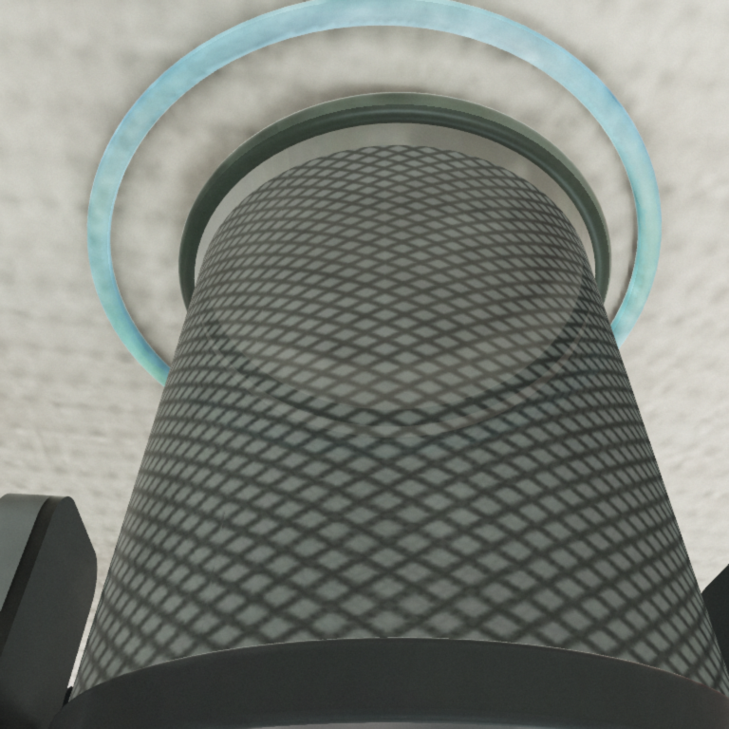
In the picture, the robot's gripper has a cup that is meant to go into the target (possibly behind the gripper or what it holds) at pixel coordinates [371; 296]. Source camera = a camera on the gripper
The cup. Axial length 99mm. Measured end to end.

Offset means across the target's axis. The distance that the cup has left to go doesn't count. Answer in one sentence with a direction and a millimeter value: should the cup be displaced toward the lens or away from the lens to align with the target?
It should be displaced 9 mm away from the lens.
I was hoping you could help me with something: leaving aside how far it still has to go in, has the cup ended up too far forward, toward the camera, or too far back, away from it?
forward
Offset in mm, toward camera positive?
9 mm
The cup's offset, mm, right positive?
5 mm
